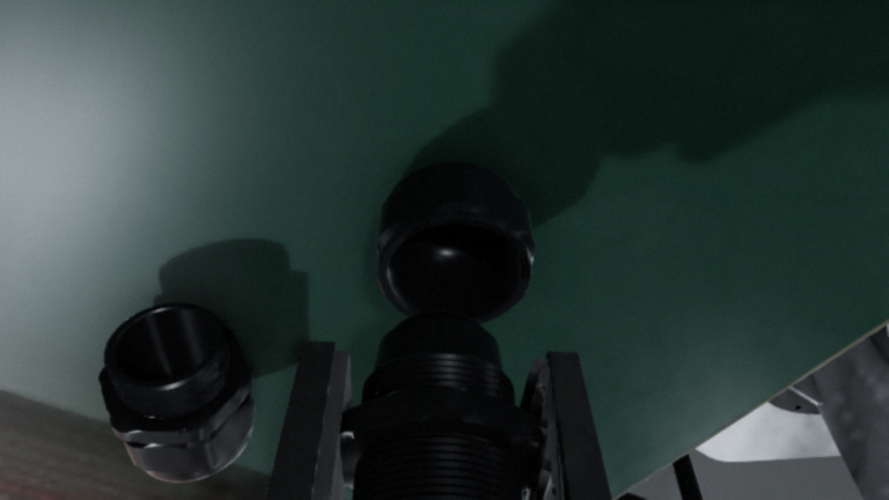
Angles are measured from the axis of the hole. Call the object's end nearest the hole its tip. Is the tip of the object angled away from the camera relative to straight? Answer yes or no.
no
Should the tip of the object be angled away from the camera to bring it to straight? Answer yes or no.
yes
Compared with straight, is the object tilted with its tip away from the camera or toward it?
It's tilted with its tip toward the camera.
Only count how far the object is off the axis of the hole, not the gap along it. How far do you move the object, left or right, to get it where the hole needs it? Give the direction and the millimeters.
4.1 mm right
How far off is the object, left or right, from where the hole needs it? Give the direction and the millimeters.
4.1 mm left
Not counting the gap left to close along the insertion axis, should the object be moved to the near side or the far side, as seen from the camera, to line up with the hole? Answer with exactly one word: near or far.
near
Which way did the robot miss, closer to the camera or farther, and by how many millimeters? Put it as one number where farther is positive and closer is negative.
+1.5 mm
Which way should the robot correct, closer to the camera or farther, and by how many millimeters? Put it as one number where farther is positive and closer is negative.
-1.5 mm
